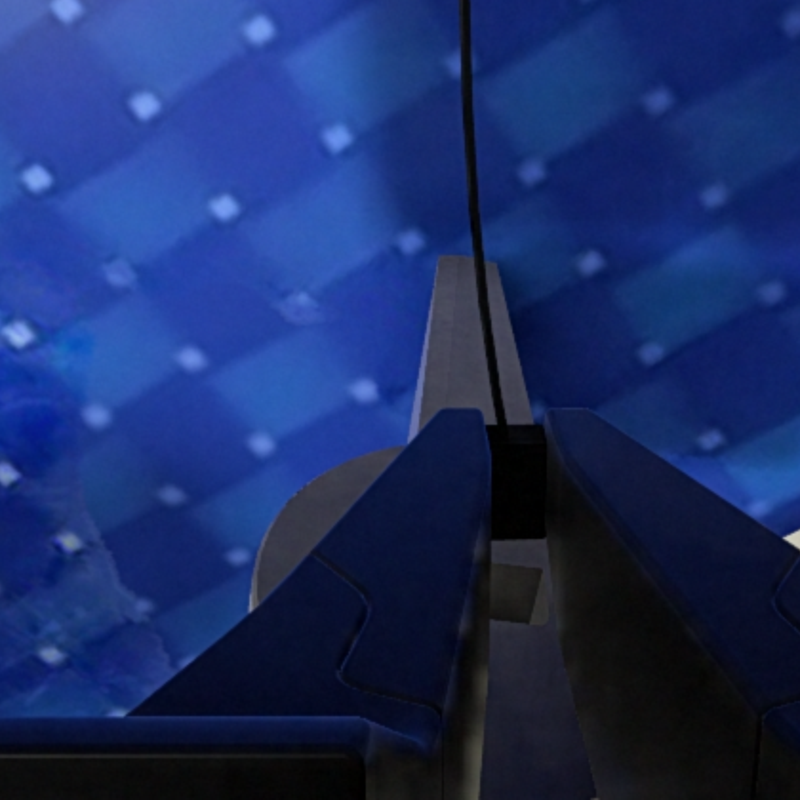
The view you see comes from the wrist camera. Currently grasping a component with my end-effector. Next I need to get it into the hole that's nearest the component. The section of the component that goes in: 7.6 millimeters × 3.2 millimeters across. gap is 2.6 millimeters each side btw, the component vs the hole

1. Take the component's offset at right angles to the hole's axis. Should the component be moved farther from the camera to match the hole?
Yes
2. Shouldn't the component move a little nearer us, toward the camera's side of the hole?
No
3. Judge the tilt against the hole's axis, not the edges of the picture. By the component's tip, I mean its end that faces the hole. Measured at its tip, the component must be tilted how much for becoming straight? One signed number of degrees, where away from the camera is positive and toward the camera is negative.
+3°
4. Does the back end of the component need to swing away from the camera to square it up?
No
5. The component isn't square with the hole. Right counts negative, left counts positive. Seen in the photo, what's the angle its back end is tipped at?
10°
